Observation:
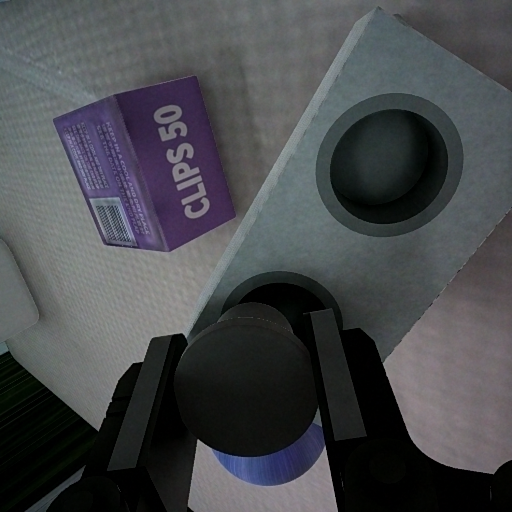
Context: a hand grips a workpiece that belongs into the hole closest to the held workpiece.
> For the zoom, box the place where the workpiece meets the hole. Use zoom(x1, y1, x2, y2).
zoom(160, 270, 380, 490)
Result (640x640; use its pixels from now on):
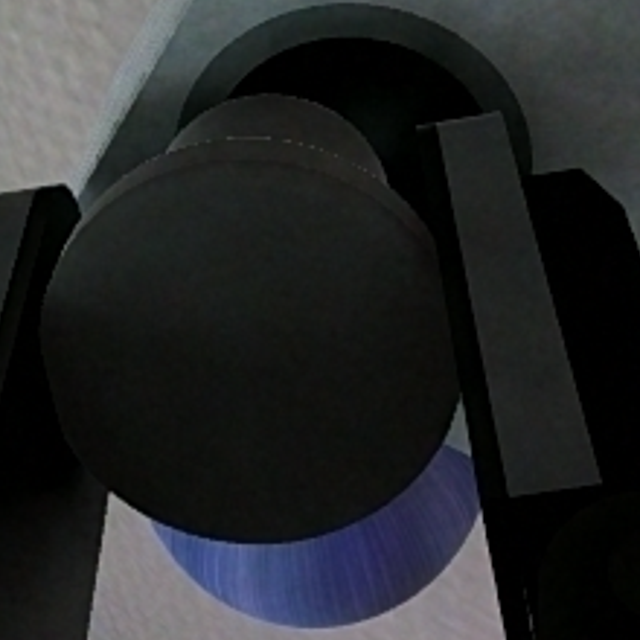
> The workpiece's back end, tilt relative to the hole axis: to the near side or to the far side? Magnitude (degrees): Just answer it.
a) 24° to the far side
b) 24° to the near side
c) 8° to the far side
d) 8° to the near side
d
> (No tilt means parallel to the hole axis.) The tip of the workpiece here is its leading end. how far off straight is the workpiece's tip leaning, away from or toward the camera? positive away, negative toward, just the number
+8°
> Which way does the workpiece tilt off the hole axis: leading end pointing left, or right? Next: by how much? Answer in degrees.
1° left
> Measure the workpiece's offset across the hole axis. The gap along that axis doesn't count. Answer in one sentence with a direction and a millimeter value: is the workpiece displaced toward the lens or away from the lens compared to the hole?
It is displaced 3 mm away from the lens.
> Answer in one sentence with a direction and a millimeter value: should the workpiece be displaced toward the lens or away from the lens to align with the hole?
It should be displaced 3 mm toward the lens.
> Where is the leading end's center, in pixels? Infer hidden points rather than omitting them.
(272, 200)
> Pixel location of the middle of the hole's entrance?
(351, 165)
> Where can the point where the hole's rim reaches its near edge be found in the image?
(366, 37)
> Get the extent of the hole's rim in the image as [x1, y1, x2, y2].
[209, 37, 495, 283]
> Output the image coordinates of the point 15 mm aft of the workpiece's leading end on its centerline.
(260, 279)
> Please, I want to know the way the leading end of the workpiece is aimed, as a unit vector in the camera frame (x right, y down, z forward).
[0.06, -0.25, 0.97]
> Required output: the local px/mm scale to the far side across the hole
9.5
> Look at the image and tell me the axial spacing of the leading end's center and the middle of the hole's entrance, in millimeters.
2
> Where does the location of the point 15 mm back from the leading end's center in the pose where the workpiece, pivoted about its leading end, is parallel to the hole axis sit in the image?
(256, 303)
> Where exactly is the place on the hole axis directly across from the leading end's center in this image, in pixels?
(350, 177)
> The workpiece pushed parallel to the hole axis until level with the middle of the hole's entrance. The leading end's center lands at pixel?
(274, 188)
